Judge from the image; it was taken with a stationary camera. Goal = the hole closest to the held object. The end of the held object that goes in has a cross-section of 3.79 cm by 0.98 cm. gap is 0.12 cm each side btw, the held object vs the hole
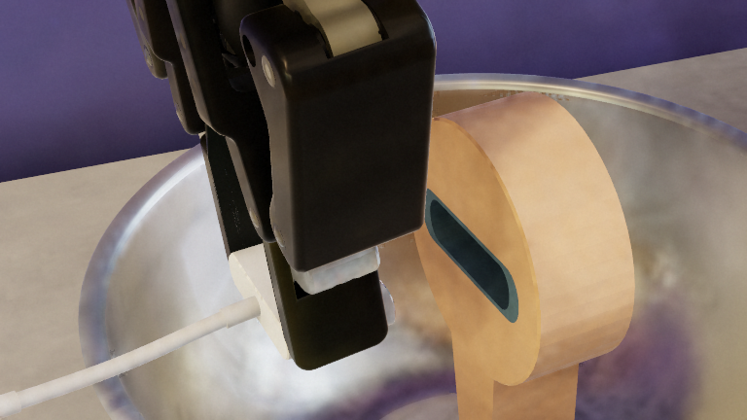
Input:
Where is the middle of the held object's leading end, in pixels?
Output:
(364, 269)
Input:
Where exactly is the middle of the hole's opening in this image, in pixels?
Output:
(468, 253)
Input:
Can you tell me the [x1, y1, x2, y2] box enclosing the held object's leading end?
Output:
[332, 220, 399, 322]
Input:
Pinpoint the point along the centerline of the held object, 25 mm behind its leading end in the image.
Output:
(264, 298)
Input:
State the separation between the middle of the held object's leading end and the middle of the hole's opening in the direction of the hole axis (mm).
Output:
27.4
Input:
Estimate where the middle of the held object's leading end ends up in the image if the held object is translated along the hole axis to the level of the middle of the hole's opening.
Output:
(468, 237)
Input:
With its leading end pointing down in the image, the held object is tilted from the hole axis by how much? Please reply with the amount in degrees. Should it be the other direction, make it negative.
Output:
1
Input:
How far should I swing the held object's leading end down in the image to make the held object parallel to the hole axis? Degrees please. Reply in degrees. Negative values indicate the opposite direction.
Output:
-1
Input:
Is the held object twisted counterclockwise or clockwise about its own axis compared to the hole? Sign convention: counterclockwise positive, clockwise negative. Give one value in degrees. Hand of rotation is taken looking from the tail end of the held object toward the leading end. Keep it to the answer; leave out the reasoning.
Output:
-1
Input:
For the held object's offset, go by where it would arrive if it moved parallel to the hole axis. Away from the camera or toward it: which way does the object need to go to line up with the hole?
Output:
away
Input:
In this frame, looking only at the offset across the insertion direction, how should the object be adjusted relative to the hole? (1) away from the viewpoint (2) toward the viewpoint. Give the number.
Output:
1
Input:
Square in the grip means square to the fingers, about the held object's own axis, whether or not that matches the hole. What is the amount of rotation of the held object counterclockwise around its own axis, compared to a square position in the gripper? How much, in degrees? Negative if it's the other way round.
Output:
-1
